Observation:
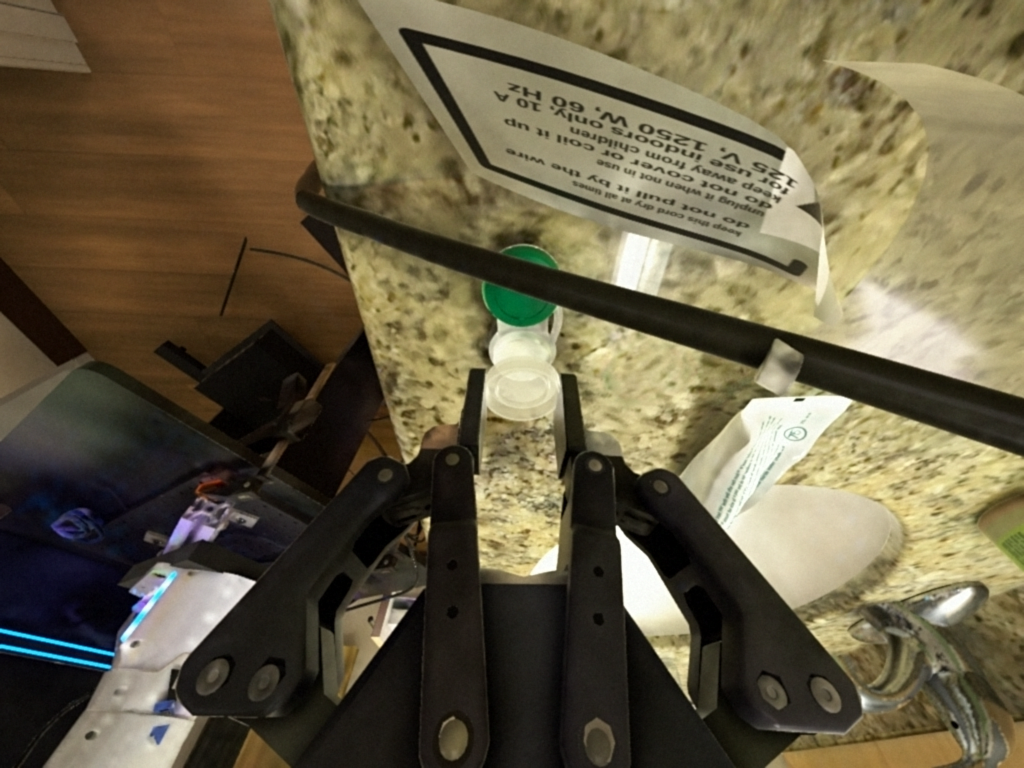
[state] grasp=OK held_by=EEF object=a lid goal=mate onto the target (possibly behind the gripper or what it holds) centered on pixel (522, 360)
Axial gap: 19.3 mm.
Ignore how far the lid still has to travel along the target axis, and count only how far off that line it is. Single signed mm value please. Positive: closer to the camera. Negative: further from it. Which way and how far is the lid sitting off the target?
2
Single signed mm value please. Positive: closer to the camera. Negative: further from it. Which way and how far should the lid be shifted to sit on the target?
-2
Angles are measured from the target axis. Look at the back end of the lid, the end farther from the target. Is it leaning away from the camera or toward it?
Away
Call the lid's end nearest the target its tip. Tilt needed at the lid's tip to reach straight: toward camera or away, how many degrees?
Away, 6°
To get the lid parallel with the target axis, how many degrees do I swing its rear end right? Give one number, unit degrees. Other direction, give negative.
0
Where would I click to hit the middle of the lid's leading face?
(522, 383)
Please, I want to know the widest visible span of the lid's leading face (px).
74 px
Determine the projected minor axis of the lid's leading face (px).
52 px
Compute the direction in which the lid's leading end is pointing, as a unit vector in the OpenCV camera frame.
[0.04, -0.72, 0.70]
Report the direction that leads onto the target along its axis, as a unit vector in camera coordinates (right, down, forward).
[0.04, -0.63, 0.77]
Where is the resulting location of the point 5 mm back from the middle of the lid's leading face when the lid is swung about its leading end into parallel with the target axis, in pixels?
(522, 391)
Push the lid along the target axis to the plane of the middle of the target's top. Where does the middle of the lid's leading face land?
(522, 357)
